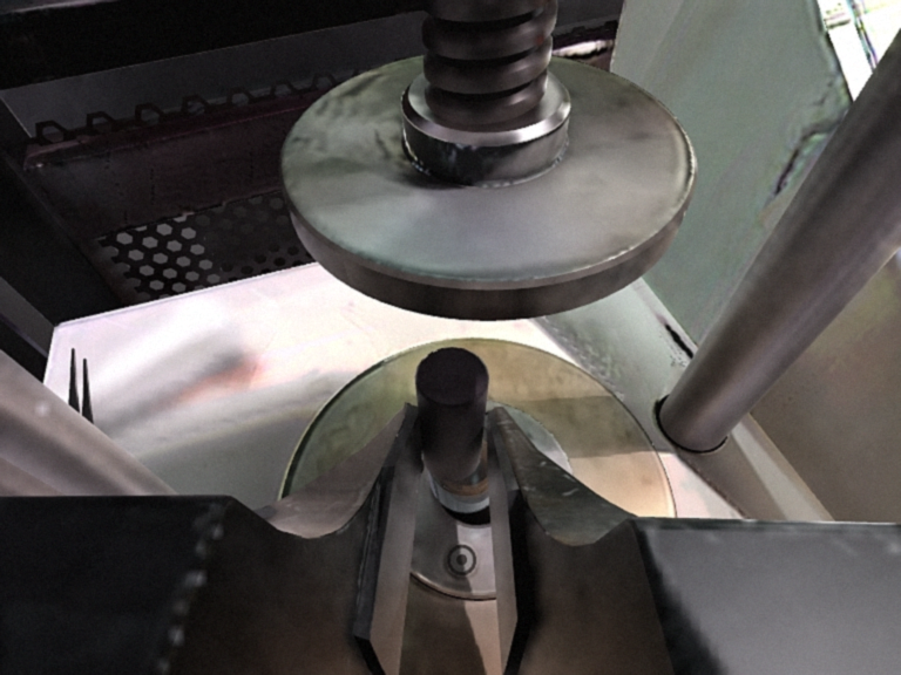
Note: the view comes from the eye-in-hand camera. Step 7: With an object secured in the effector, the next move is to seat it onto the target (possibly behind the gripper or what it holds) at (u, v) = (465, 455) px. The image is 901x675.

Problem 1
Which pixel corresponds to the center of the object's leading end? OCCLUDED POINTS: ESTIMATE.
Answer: (451, 454)
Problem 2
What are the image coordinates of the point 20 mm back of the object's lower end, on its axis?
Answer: (451, 424)
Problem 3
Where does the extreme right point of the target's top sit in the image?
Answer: (505, 454)
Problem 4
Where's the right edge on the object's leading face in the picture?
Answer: (480, 454)
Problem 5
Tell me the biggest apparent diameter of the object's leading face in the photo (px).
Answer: 58 px
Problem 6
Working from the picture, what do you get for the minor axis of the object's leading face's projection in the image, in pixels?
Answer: 54 px
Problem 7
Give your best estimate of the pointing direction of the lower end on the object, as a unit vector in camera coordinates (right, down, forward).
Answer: [0.00, 0.61, 0.79]
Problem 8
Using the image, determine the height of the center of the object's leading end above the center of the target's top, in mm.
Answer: 0.6 mm
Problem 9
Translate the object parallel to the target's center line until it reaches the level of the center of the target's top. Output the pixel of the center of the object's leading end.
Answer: (451, 455)
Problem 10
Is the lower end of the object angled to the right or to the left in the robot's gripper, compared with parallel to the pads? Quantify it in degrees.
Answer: 0°
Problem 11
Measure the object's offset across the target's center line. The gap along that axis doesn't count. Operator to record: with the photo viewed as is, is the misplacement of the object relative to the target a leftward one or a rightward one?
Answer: Leftward
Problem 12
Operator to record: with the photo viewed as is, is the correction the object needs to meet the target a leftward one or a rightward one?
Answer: Rightward
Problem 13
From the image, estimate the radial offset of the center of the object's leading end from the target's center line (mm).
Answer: 4.4 mm
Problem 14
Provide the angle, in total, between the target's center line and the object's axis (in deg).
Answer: 1°
